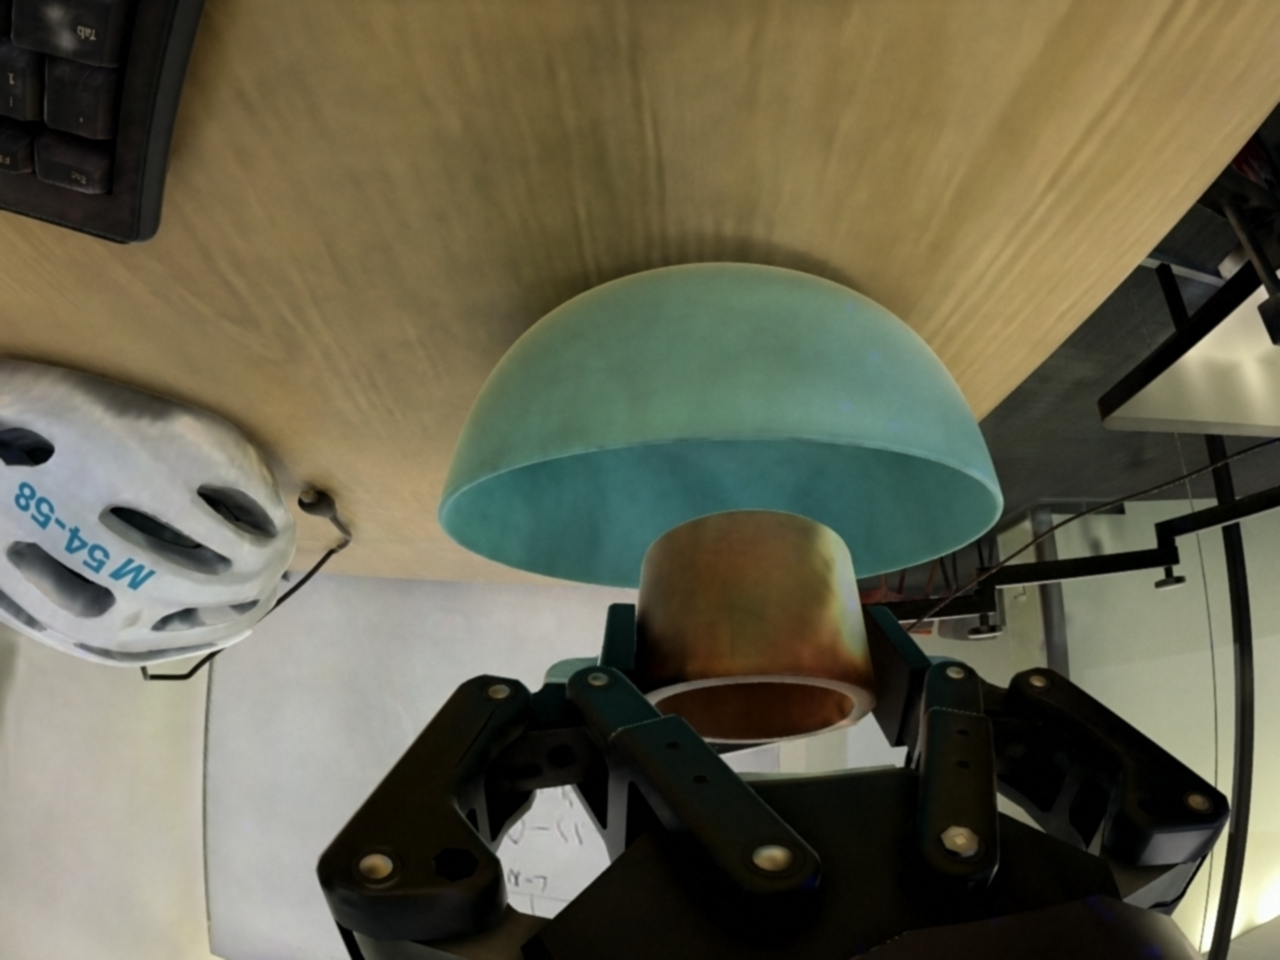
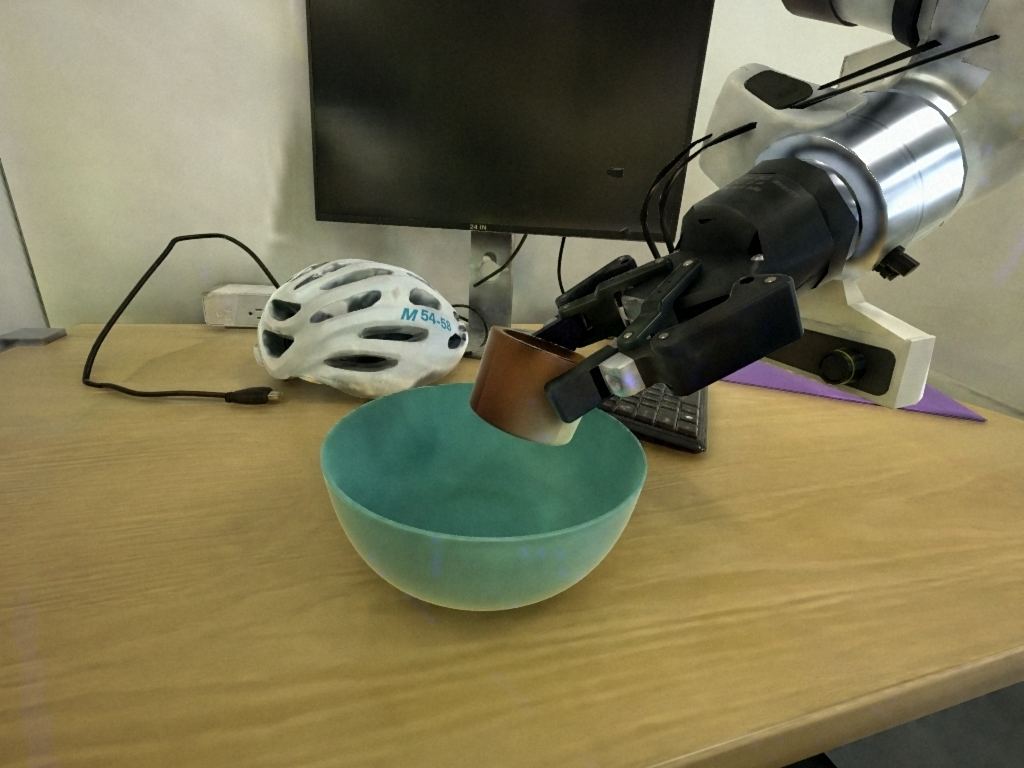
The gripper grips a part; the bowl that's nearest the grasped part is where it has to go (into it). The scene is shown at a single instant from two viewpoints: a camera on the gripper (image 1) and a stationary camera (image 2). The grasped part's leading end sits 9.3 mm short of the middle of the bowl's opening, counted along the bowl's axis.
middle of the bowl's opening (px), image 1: (722, 544)
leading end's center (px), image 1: (746, 564)
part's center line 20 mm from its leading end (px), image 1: (748, 629)
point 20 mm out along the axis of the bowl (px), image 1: (722, 609)
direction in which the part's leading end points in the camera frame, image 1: [0.06, -0.80, 0.60]
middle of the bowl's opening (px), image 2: (487, 435)
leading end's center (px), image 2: (519, 421)
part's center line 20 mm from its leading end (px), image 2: (531, 388)
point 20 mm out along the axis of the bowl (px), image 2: (489, 401)
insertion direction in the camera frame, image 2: [-0.06, 0.94, 0.34]
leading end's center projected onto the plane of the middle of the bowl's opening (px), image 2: (517, 437)
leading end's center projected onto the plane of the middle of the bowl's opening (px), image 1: (745, 532)
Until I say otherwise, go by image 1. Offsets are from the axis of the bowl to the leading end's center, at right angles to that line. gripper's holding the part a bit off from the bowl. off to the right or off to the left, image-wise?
to the right
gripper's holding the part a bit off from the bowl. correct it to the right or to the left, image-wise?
to the left
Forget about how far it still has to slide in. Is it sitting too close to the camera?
Yes
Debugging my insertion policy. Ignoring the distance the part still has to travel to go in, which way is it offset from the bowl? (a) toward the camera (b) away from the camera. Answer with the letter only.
a
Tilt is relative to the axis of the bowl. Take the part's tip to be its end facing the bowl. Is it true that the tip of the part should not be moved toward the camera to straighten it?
No
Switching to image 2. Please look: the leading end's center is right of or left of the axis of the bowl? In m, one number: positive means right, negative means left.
0.0166
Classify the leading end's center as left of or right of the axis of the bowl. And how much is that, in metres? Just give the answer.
0.0166 m right
